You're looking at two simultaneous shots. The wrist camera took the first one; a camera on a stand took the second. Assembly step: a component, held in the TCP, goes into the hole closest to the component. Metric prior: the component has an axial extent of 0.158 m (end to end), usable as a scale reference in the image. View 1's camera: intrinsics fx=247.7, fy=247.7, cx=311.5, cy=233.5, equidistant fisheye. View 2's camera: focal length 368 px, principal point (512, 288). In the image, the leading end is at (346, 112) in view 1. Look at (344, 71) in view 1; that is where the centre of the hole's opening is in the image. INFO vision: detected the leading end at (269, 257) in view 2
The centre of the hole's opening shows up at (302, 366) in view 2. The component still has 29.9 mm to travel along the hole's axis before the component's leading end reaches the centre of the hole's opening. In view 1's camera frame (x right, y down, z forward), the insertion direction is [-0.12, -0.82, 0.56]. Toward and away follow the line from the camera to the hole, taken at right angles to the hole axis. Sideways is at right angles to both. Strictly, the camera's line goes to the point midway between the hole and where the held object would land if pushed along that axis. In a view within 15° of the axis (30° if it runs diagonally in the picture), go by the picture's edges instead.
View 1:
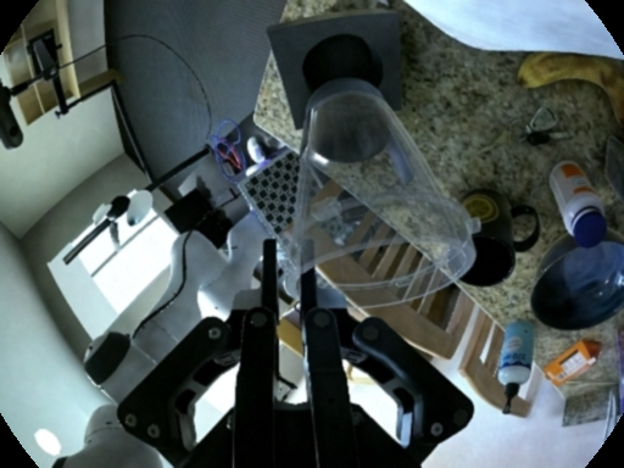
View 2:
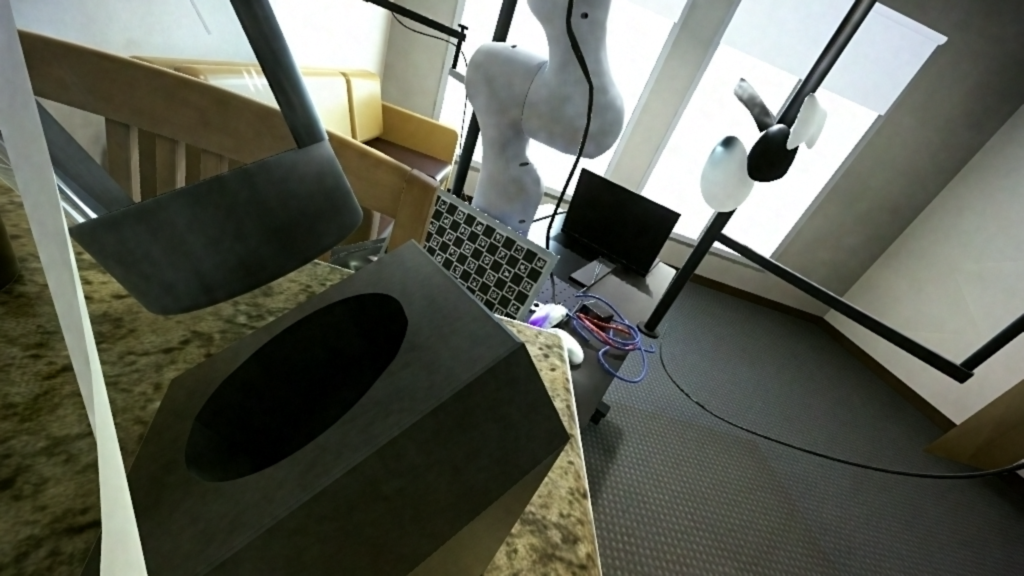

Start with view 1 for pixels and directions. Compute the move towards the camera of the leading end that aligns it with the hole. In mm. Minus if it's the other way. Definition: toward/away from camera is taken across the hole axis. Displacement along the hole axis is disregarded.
24
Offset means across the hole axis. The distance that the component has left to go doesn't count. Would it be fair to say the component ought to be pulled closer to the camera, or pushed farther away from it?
pulled
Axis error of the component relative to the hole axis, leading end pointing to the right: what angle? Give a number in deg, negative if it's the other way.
6
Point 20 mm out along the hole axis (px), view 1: (349, 78)
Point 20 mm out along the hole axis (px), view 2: (260, 325)
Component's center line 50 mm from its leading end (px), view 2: (167, 111)
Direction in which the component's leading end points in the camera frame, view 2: [0.28, 0.83, 0.49]
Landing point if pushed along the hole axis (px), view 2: (321, 316)
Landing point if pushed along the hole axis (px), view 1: (339, 99)
